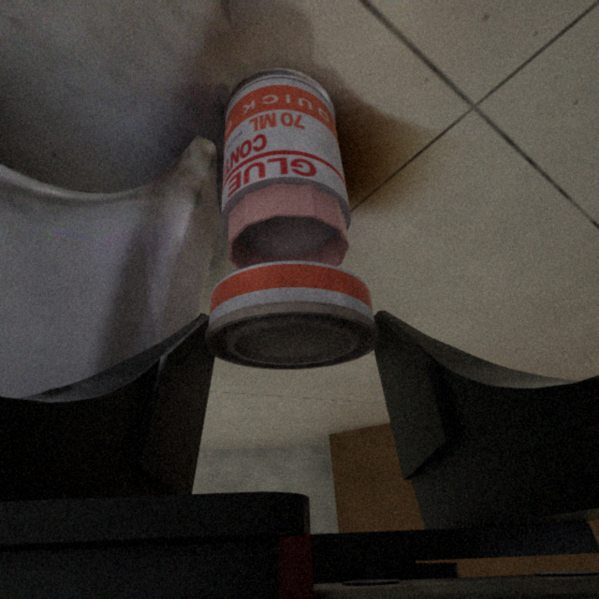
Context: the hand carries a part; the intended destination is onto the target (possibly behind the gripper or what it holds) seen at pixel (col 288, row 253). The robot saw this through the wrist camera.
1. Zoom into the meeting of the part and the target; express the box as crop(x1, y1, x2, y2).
crop(160, 120, 450, 410)
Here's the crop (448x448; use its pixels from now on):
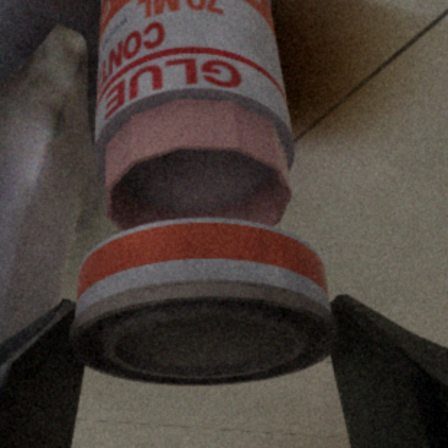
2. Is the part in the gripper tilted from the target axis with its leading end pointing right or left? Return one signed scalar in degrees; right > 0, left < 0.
1.9
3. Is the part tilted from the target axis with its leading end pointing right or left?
right
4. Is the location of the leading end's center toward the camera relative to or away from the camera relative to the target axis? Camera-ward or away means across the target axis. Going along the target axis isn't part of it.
toward
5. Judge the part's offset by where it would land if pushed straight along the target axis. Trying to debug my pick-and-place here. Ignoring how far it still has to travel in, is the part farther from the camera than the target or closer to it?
Closer
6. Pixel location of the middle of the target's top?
[198, 207]
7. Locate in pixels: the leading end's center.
[203, 283]
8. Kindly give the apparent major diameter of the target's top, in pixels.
186 px
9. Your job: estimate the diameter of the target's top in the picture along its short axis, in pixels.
106 px
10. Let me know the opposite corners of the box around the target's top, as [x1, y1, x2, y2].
[105, 145, 290, 252]
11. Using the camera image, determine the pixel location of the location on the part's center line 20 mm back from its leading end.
[205, 351]
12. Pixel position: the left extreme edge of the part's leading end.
[81, 287]
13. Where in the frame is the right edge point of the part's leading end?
[325, 278]
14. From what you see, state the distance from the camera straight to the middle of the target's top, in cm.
17.7 cm
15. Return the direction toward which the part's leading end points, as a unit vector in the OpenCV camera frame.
[-0.04, -0.90, 0.44]
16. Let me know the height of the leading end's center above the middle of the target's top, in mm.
33.5 mm
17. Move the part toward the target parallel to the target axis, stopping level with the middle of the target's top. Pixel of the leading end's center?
[197, 186]
